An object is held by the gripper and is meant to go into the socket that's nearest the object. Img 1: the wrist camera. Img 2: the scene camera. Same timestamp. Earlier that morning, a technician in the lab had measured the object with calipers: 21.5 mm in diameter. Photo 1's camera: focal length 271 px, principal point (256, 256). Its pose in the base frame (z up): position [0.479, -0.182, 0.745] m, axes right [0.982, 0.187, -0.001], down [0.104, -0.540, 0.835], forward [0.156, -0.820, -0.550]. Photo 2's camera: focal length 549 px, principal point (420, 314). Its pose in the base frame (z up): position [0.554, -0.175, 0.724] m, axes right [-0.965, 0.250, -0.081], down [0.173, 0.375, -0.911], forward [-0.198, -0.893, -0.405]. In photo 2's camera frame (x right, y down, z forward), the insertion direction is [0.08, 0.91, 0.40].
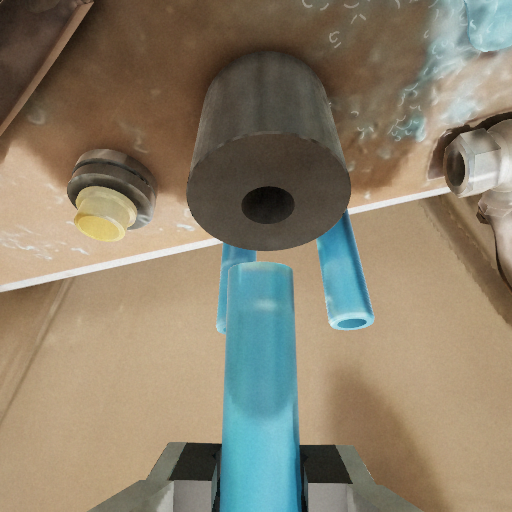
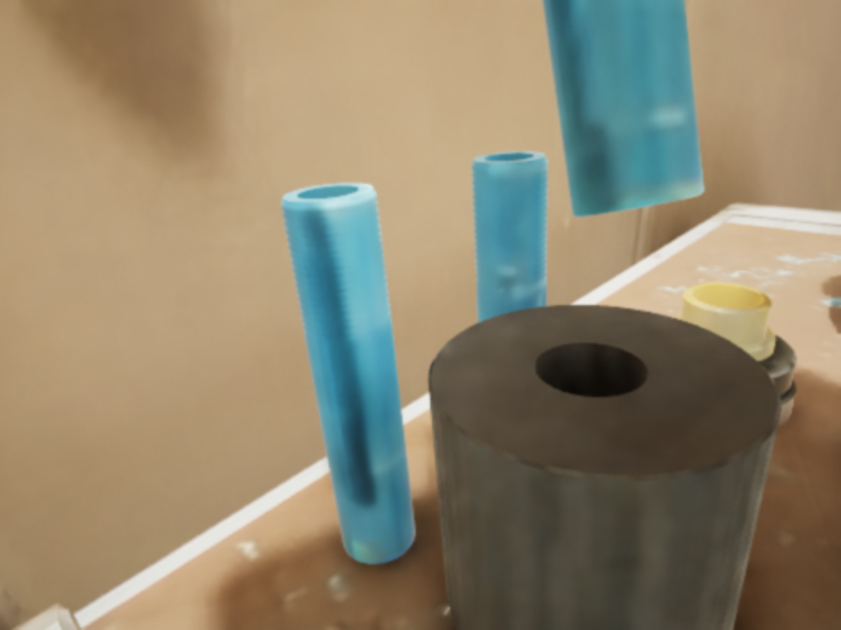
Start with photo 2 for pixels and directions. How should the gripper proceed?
Tilt the object's rear end 11° right and 11° to the near side, pivoting on its leading end. Shift the object 6 mm left and 2 mm to the far side. Then push it straight in.
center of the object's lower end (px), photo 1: (260, 270)
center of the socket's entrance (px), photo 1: (267, 206)
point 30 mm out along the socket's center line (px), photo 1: (269, 267)
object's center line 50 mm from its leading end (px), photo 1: (260, 445)
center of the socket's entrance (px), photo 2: (589, 367)
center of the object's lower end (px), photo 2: (635, 205)
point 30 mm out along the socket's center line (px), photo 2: (597, 226)
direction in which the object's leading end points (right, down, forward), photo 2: [0.19, 0.97, 0.16]
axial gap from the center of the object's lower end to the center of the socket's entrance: 34 mm
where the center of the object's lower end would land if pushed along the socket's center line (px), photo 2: (622, 374)
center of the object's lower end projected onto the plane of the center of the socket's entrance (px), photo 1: (259, 196)
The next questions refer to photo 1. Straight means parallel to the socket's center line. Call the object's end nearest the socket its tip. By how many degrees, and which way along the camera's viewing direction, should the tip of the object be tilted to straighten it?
15° away from the camera
